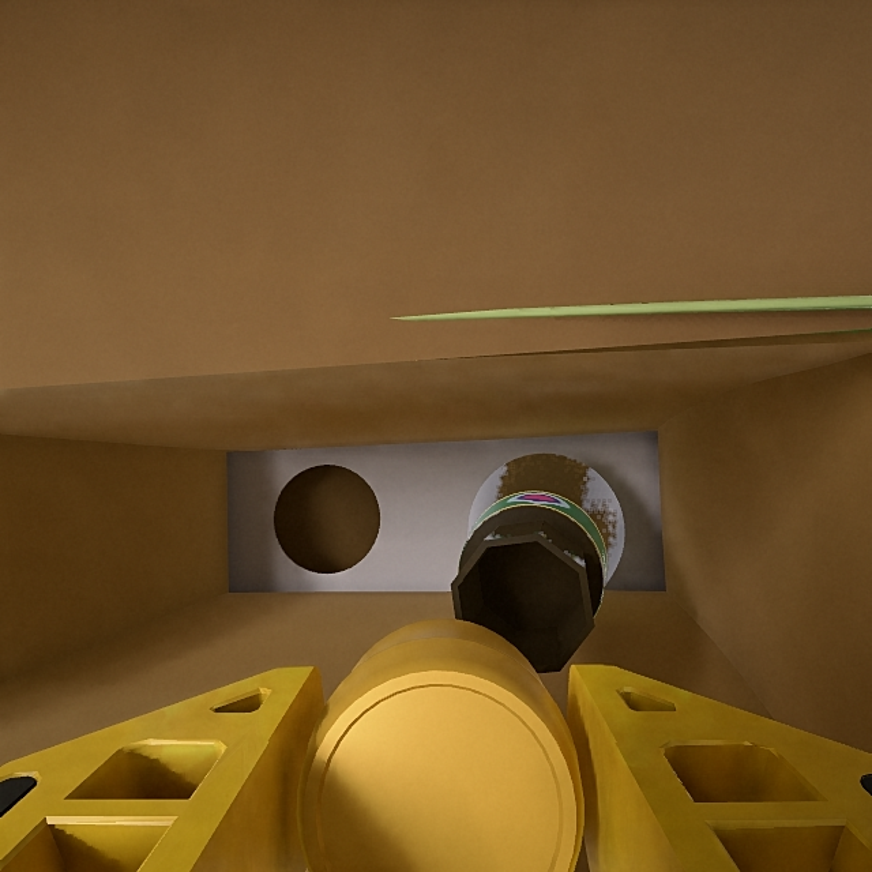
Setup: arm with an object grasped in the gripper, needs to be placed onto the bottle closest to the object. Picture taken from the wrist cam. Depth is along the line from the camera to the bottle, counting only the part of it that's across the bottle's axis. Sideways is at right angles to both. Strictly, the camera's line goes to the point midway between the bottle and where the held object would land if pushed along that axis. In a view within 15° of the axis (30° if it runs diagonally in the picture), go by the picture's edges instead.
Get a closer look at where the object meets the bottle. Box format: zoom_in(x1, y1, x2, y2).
zoom_in(180, 332, 720, 872)
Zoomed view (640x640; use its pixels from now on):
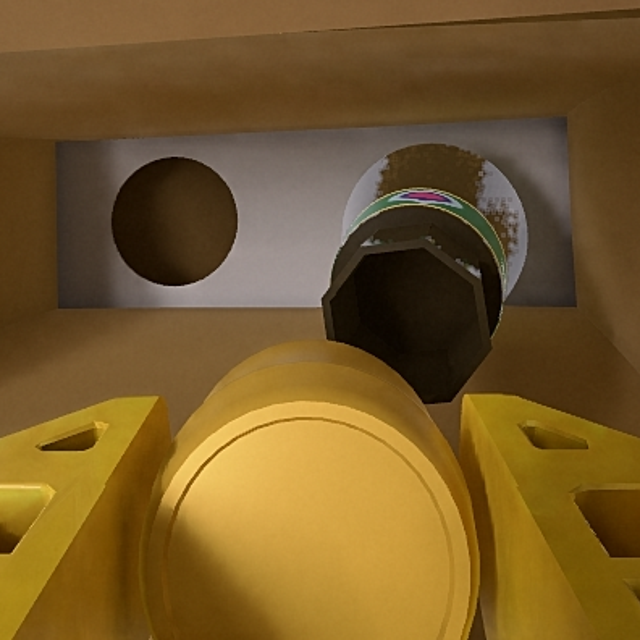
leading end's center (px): (313, 469)
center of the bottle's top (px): (404, 323)
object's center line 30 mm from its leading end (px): (308, 554)
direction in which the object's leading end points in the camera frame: [0.03, 0.16, 0.99]
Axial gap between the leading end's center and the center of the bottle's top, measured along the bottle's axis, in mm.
Can't tell exactly from nearly end-on: about 22 to 37 mm. A look from the side would settle it.
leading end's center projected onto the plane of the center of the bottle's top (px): (341, 409)
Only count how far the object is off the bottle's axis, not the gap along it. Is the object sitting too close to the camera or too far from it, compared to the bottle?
Too far
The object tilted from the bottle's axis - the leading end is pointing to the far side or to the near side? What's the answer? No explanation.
far side
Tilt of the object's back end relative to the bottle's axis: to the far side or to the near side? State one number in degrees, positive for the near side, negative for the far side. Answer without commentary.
9.9
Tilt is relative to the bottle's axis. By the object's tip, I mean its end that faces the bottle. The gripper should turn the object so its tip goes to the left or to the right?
So the tip goes to the right.
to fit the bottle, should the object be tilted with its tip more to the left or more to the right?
right
